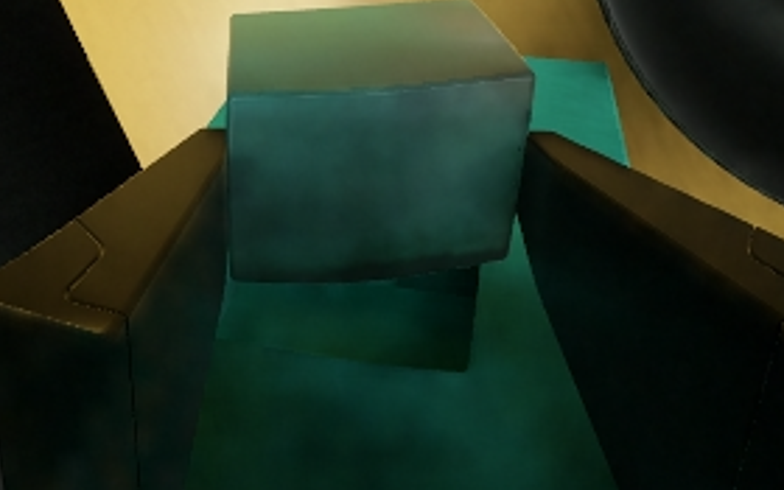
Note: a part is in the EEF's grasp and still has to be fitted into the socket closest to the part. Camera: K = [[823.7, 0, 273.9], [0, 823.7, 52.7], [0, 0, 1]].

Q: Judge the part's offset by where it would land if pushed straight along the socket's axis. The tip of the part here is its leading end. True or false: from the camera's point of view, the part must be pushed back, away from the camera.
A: True
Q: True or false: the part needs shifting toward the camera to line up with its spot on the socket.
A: False
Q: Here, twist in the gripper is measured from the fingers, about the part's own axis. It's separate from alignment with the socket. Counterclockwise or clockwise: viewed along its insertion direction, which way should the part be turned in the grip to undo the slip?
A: It should be turned clockwise in the grip.
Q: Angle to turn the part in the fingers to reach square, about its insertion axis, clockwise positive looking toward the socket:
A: +4°
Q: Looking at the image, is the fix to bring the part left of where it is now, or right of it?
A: The fix is to bring it left.
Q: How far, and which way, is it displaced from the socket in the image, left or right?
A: 2.9 mm right
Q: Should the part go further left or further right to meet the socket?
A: left
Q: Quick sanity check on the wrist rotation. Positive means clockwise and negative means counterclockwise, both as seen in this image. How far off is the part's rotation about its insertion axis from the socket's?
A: -20°
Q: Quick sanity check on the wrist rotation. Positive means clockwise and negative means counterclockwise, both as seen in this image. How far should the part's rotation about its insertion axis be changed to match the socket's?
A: 20°
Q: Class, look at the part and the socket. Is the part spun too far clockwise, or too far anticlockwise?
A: anticlockwise
